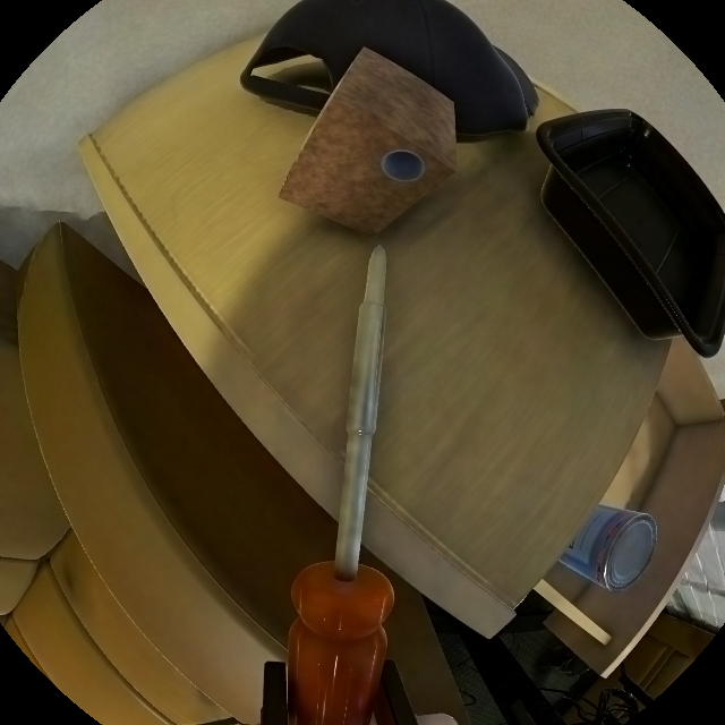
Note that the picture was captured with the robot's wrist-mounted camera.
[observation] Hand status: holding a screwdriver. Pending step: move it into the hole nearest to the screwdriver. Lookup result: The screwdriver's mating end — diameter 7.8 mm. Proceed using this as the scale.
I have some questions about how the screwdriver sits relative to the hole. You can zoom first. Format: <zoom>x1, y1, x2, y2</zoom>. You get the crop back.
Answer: <zoom>250, 70, 530, 350</zoom>
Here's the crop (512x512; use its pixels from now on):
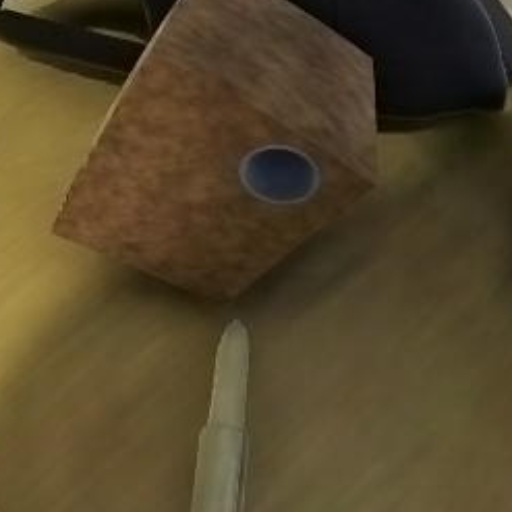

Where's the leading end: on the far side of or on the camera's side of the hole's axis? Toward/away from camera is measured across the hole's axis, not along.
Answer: Far side

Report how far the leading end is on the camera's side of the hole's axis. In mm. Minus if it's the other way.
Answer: -9.8

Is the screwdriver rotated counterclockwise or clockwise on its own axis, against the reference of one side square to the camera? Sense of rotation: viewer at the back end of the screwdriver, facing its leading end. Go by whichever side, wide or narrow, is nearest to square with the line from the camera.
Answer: Clockwise

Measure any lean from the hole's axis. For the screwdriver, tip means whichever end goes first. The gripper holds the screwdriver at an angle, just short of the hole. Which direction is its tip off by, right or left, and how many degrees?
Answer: Left, 4 degrees

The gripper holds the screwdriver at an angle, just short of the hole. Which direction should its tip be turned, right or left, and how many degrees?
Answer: Right, 4 degrees
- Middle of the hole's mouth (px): [279, 175]
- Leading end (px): [236, 320]
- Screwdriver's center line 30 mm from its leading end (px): [220, 483]
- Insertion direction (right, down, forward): [0.17, -0.96, 0.23]
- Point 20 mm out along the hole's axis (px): [268, 248]
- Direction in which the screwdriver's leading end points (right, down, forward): [0.10, -0.97, 0.22]
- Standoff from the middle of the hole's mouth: 29.6 mm
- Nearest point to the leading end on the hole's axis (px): [261, 290]
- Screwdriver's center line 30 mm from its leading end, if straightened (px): [206, 480]
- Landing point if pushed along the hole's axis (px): [256, 207]
